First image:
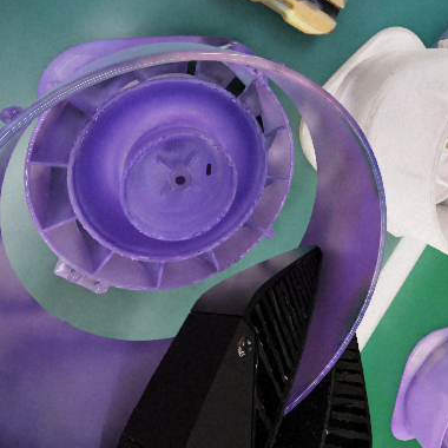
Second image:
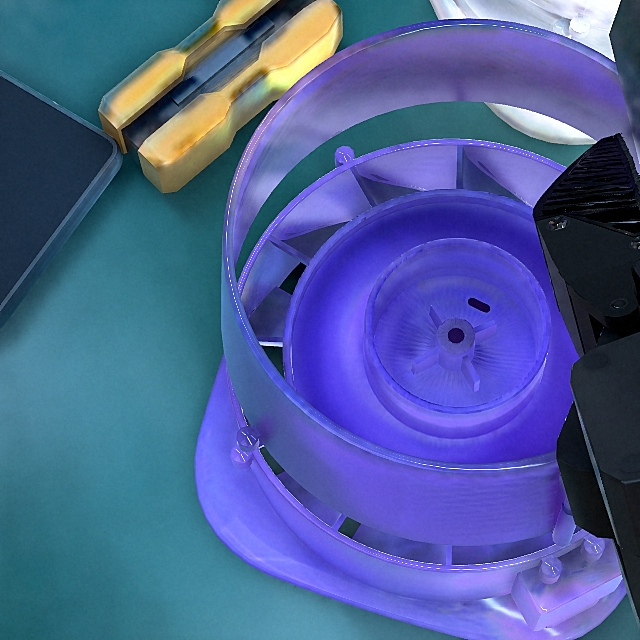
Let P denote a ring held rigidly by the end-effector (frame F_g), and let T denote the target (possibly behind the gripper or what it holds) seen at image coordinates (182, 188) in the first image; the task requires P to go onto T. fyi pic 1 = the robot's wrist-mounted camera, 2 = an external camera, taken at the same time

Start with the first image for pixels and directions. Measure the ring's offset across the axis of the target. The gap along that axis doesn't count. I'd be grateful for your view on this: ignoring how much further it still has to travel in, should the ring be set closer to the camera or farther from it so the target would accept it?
closer
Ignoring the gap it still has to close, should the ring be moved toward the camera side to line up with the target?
Yes
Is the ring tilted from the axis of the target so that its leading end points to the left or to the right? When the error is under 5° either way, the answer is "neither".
neither
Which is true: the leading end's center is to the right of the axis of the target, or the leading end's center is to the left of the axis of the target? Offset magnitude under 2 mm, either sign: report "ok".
ok
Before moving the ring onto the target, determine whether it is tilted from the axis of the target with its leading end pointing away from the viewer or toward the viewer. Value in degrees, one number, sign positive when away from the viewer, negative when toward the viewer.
1
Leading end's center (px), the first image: (186, 200)
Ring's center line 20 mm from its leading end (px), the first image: (193, 224)
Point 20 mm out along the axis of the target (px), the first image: (187, 209)
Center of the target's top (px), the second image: (457, 323)
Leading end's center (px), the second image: (462, 310)
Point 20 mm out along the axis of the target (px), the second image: (461, 297)
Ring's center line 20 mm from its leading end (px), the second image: (465, 280)
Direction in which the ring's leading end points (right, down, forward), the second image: [0.03, 0.36, 0.93]
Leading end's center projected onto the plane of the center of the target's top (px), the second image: (460, 323)
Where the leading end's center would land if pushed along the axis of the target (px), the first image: (183, 190)
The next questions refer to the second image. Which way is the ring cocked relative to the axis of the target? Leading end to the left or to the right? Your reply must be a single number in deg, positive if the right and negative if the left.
1
